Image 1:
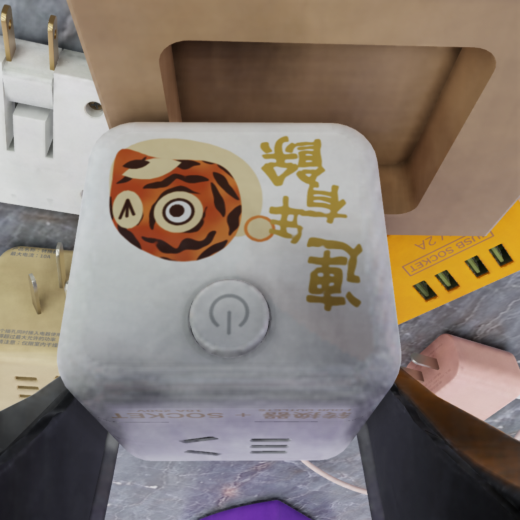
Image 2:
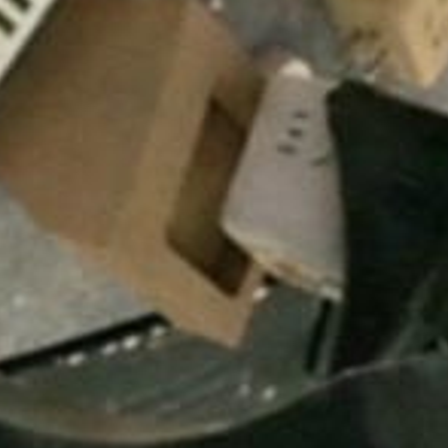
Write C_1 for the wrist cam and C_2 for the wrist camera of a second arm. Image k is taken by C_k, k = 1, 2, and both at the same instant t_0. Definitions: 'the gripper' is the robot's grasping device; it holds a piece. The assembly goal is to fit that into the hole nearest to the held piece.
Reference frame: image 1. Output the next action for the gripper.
Swing the piece's rear end 4° further from the camera, pivoting on its leading end. Move the piece 18 mm to the right and 13 mm nearer to the camera. Then guide it straight in.
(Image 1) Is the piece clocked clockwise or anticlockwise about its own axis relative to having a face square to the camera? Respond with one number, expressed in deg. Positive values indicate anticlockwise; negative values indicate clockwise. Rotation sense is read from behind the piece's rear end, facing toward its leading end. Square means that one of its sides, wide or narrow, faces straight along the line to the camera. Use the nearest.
2
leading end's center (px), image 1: (236, 194)
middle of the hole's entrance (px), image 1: (312, 146)
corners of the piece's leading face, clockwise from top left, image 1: (112, 116), (354, 117), (324, 249), (152, 249)
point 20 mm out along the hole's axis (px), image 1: (315, 226)
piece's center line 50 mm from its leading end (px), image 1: (233, 399)
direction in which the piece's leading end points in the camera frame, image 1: [-0.01, -0.88, 0.47]
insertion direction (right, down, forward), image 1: [0.00, -0.92, 0.40]
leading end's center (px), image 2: (271, 175)
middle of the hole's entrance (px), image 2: (231, 190)
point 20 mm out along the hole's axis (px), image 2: (275, 199)
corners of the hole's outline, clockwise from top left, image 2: (217, 67), (288, 147), (235, 304), (159, 241)
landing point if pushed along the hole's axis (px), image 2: (261, 173)
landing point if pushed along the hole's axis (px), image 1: (236, 178)
